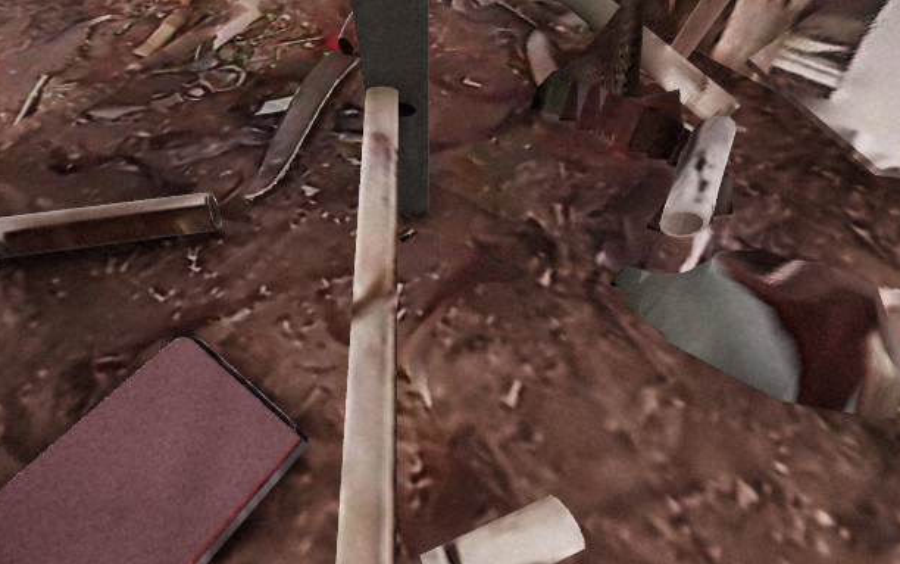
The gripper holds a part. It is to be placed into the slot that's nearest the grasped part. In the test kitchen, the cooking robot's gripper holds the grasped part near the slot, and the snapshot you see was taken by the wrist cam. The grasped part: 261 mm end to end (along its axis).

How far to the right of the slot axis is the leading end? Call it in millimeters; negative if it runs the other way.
-7

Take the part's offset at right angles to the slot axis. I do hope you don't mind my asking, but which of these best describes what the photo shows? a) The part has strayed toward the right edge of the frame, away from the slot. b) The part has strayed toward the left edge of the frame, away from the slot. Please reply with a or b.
b

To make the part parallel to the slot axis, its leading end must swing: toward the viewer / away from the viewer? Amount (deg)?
0°

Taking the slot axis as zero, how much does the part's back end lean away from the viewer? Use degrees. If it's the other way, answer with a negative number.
0

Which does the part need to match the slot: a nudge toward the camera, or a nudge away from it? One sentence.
It needs a nudge away from the camera.
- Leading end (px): [381, 91]
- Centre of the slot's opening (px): [398, 109]
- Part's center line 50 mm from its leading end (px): [379, 173]
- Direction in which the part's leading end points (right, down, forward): [0.03, -0.90, 0.44]
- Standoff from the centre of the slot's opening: 1 mm
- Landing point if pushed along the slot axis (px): [381, 89]
